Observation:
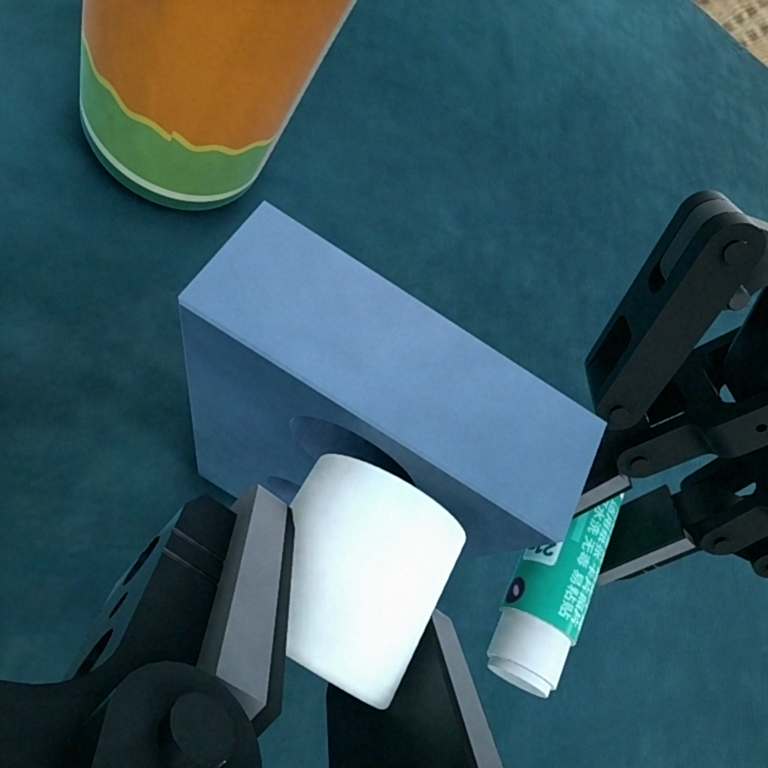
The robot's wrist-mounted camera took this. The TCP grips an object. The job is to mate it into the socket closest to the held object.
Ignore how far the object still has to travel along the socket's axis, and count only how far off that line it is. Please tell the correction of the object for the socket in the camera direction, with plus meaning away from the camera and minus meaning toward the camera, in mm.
+13 mm
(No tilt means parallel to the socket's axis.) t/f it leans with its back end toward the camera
false
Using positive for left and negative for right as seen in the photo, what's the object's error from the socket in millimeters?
-9 mm
